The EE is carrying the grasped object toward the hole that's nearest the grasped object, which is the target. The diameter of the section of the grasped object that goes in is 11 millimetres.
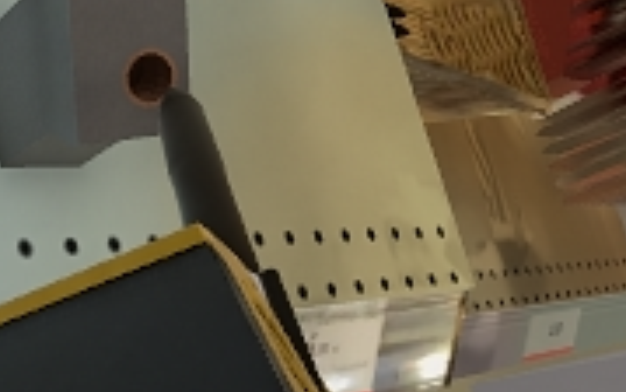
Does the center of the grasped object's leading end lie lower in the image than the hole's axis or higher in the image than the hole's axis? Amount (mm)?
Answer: Lower, 2.4 mm
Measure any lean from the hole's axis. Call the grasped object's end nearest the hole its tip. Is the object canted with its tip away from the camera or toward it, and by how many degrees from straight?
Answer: Tip away from the camera, 14.4°
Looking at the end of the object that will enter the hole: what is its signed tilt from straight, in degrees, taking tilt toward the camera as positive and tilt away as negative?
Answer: -14.4°
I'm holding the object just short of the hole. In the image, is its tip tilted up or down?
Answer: Up
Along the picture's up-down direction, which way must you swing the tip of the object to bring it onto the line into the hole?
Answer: Downward
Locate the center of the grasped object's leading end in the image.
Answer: (173, 92)
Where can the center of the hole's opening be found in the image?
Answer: (150, 77)
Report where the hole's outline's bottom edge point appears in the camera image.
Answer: (144, 101)
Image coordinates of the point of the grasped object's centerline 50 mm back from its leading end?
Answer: (199, 176)
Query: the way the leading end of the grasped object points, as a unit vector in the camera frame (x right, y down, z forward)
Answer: [-0.02, -0.44, 0.90]
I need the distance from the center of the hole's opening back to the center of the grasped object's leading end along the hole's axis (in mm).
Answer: 18.8 mm
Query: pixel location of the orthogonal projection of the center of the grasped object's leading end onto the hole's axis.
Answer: (179, 84)
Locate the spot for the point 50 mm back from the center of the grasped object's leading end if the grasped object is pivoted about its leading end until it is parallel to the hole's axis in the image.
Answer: (278, 118)
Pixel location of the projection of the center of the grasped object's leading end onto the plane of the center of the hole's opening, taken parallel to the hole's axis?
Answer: (144, 85)
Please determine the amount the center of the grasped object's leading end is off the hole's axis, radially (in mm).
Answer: 2.6 mm
